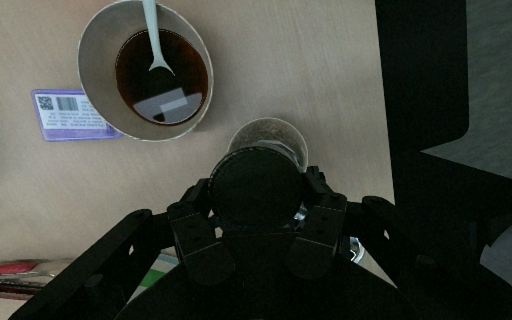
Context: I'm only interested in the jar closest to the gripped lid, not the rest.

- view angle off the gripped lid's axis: 23°
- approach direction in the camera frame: [-0.03, -0.28, 0.96]
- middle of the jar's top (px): (268, 177)
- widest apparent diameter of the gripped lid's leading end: 87 px
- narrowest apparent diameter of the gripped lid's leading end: 81 px
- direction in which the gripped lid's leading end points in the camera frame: [-0.03, -0.28, 0.96]
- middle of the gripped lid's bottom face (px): (256, 184)
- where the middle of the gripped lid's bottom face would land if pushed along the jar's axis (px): (256, 175)
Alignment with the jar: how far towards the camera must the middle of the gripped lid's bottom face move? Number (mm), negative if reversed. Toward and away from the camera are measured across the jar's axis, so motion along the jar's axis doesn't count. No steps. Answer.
-3.8
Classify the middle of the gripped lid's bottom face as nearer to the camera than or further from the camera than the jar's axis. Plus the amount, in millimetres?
nearer, 3.8 mm
